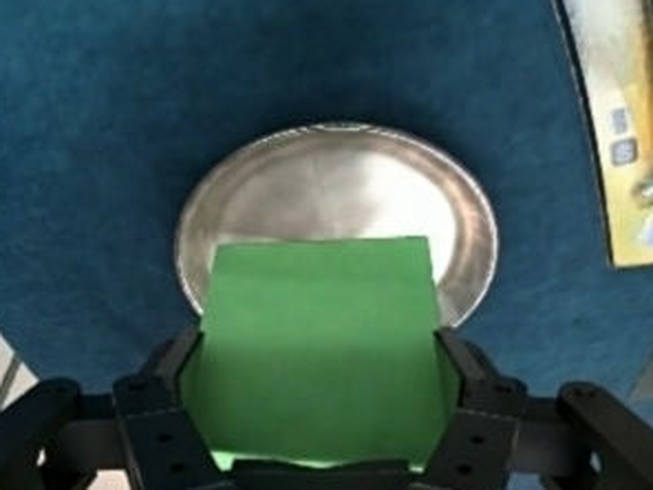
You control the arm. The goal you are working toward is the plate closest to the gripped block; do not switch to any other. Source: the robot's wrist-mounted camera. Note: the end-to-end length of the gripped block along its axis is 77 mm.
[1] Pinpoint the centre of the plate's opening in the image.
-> (337, 271)

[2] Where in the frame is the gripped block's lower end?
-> (322, 298)

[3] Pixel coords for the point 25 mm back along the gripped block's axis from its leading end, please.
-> (324, 354)

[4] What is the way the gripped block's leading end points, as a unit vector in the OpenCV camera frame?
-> [0.01, -0.63, 0.77]

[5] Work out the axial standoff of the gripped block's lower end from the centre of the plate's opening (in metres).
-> 0.027 m

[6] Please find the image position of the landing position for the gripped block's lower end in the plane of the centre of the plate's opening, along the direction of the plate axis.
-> (321, 250)

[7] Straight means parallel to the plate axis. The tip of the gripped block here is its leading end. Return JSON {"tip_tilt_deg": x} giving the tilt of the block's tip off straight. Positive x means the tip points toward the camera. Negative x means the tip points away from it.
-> {"tip_tilt_deg": 3}

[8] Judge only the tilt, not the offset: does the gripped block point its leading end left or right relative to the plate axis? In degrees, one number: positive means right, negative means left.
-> -1

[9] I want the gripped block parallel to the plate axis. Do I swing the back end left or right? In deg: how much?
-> Left, 1 degree

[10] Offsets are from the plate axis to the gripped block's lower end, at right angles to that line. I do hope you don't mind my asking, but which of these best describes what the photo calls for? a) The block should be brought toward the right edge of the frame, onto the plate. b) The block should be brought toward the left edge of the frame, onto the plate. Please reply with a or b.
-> a

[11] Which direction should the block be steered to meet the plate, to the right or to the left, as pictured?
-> It should be steered to the right.

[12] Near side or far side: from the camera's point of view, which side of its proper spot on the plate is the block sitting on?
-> Near side

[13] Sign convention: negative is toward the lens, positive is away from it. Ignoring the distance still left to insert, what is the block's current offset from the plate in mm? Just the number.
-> -13
